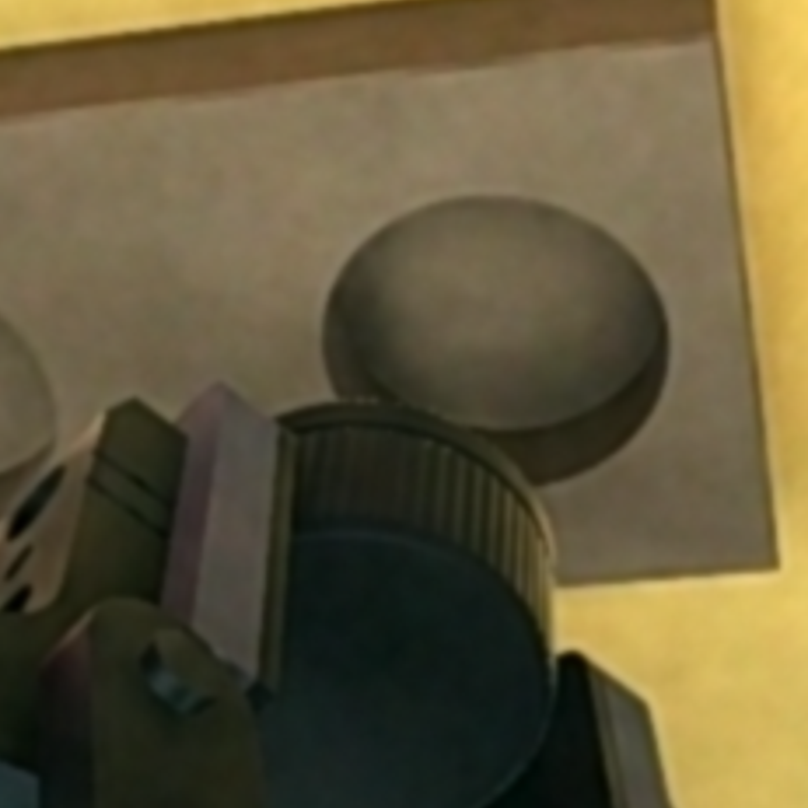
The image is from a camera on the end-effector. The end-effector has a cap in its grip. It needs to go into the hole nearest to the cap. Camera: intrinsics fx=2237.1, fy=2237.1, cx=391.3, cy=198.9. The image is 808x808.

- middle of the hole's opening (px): (494, 348)
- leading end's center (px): (365, 558)
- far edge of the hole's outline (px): (474, 488)
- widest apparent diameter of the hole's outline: 349 px
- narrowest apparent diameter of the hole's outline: 293 px
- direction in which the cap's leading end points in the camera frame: [0.05, -0.44, 0.90]
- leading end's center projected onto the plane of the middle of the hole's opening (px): (400, 341)

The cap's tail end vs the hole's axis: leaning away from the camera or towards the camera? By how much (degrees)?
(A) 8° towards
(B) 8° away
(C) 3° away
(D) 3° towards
D

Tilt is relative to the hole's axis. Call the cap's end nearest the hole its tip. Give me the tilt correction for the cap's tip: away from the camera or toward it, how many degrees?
Toward the camera, 3°

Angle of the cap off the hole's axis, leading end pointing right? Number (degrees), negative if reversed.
-2
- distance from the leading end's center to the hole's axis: 8.7 mm
